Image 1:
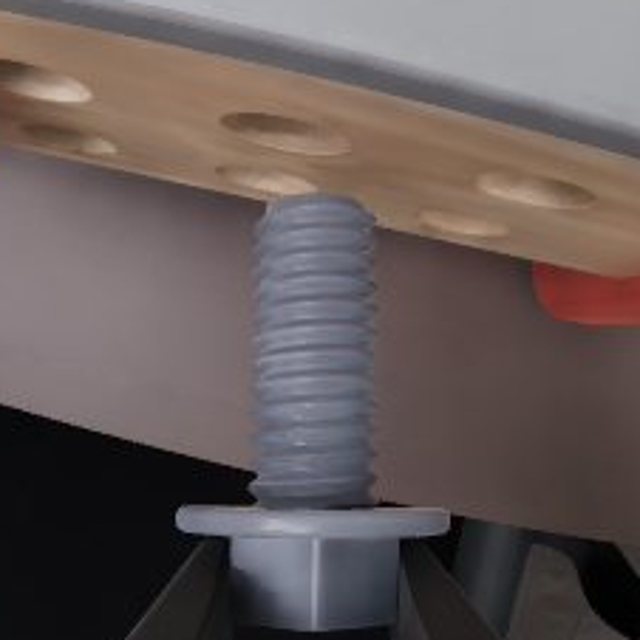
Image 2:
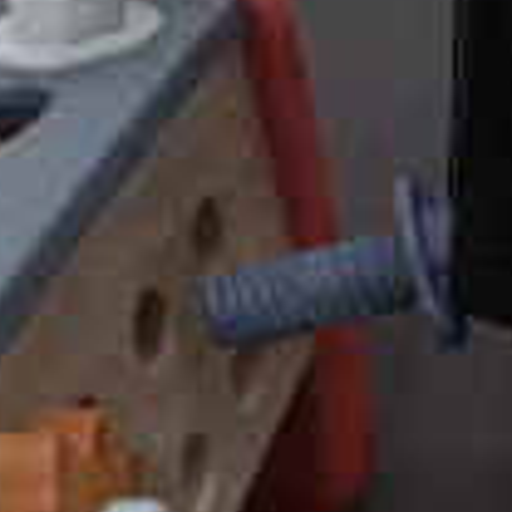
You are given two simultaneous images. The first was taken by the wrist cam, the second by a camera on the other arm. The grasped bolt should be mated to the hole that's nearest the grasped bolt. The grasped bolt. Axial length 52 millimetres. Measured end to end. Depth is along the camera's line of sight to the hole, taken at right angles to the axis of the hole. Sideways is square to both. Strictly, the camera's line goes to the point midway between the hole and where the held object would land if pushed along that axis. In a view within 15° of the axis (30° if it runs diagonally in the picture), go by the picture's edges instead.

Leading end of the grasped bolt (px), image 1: (319, 208)
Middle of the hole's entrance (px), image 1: (284, 134)
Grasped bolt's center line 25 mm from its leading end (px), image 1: (317, 400)
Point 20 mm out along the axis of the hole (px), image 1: (253, 283)
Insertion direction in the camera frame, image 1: [0.19, -0.97, 0.15]
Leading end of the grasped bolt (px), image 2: (211, 314)
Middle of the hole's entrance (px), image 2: (153, 332)
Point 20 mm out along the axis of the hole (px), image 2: (263, 326)
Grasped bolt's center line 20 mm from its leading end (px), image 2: (319, 285)
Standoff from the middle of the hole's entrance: 8.5 mm
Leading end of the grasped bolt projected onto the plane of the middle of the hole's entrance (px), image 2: (165, 317)
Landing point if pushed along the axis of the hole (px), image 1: (332, 146)
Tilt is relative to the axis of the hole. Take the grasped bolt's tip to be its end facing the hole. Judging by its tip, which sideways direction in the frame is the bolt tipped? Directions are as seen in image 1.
Left
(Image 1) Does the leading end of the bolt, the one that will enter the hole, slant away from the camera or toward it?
away
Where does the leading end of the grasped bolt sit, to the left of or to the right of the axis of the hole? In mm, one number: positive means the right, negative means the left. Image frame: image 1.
+6.4
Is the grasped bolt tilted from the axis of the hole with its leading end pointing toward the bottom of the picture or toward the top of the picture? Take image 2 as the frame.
Down
